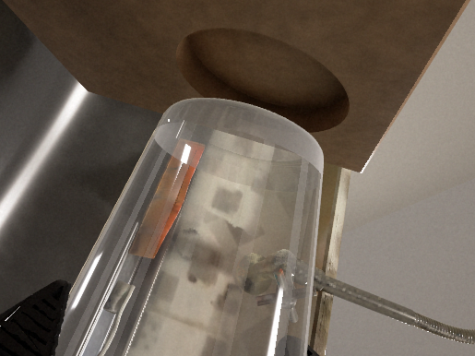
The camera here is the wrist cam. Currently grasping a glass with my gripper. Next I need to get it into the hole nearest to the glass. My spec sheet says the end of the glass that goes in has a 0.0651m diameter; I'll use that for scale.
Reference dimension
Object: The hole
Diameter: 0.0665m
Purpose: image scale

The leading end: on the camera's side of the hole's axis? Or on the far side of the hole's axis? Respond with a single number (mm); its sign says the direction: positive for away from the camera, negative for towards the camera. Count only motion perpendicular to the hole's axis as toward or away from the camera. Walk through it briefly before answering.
Leading end at [244, 134], hole at [258, 89]
Gap along the axis ≈ 14.4 mm
Pushed straight in, it lands at [256, 102]
Its miss has a component of 13.7 px away from the camera
Scale that way ≈ 1.15 px/mm
Offset = 13.7 / 1.15 = 11.9 mm
So: 11.9
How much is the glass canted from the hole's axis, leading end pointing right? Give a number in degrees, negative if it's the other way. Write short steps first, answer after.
Leading end at [244, 134]
50 mm back along its center line: [205, 264]
If it were straight, that would be at [195, 260]
The difference has a component of 11.3 px right
At about 2.9 px/mm, that's 11.3 / 2.9 = 3.9 mm
Its tail end leans asin(3.9 / 50) = 4° that way, so its leading end points left
So: -4
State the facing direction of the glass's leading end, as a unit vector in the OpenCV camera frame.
[0.27, -0.90, 0.34]
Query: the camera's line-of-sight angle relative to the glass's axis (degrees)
69°
